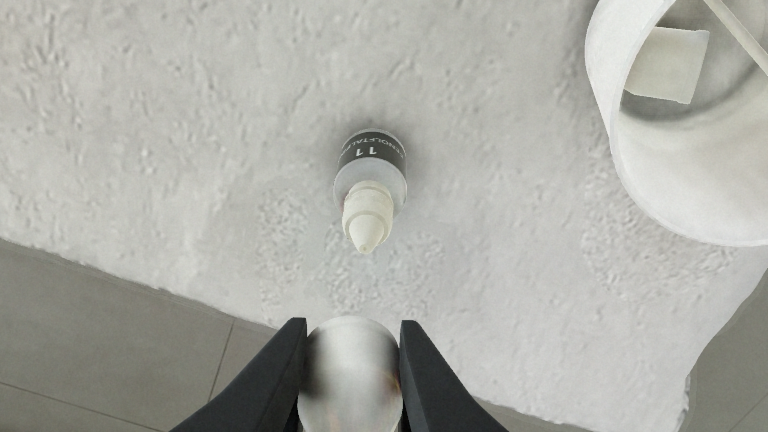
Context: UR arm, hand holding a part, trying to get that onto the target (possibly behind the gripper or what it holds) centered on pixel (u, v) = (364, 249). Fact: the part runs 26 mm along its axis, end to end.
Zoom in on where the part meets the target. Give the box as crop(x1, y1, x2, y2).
crop(220, 172, 480, 432)
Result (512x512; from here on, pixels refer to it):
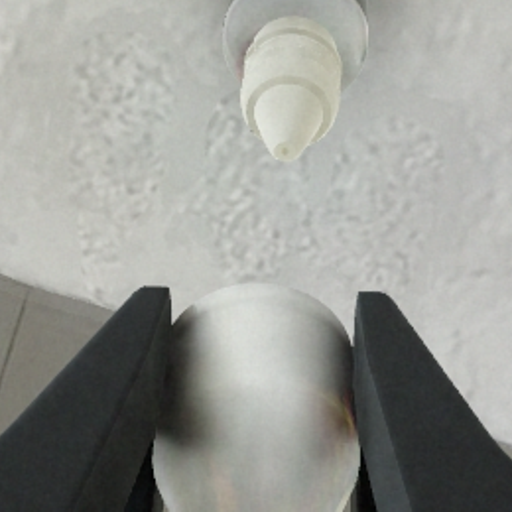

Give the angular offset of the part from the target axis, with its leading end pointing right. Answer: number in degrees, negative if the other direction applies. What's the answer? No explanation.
-5

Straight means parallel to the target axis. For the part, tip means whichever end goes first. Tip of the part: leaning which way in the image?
Left

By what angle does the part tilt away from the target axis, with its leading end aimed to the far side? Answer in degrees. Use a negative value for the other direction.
7

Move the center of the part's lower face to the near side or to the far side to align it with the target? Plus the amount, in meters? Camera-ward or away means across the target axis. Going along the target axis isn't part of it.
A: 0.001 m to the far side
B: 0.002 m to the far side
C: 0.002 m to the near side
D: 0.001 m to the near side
C

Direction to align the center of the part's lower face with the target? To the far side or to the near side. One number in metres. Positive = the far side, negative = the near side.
-0.002

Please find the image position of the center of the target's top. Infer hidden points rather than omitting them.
[284, 151]

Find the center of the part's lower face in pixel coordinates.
[257, 362]

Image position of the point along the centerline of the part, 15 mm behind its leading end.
[257, 467]

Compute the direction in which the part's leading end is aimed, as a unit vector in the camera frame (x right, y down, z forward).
[-0.05, -0.40, 0.91]

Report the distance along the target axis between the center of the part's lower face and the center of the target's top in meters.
0.036 m

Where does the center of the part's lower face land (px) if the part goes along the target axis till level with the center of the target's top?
[285, 167]

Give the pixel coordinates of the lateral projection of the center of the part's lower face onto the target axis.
[255, 344]
